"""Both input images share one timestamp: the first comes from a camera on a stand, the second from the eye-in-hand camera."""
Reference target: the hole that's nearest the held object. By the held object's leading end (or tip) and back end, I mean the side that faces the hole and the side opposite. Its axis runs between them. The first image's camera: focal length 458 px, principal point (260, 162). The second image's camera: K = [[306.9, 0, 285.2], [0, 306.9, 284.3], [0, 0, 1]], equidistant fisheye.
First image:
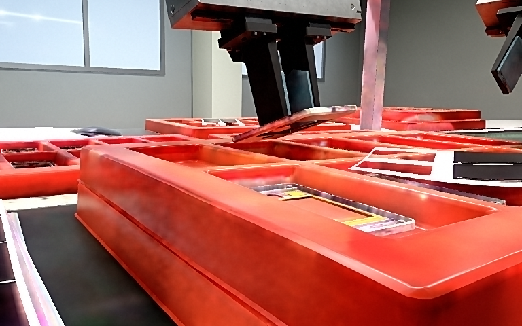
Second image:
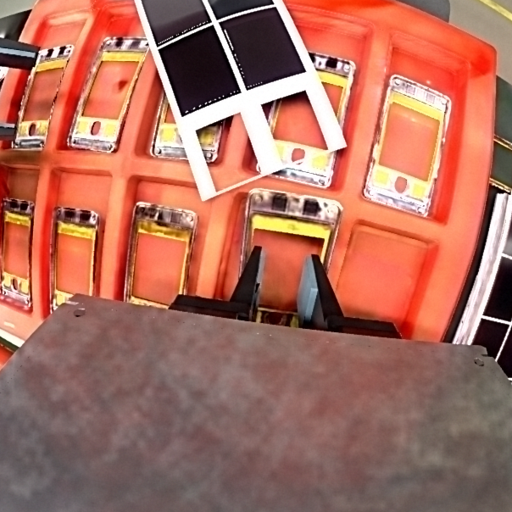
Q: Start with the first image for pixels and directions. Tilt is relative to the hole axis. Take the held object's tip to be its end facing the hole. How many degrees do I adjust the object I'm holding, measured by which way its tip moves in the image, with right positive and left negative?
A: -13°

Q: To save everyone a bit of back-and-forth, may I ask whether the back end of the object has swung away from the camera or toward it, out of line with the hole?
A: Away

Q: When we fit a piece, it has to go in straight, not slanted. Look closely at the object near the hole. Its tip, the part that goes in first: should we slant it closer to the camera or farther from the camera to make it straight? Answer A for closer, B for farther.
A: B

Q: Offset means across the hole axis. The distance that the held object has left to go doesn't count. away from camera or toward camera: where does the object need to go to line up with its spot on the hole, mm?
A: away from camera, 22.1 mm

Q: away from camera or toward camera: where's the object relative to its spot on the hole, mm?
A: toward camera, 22.1 mm

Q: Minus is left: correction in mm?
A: -6.6 mm
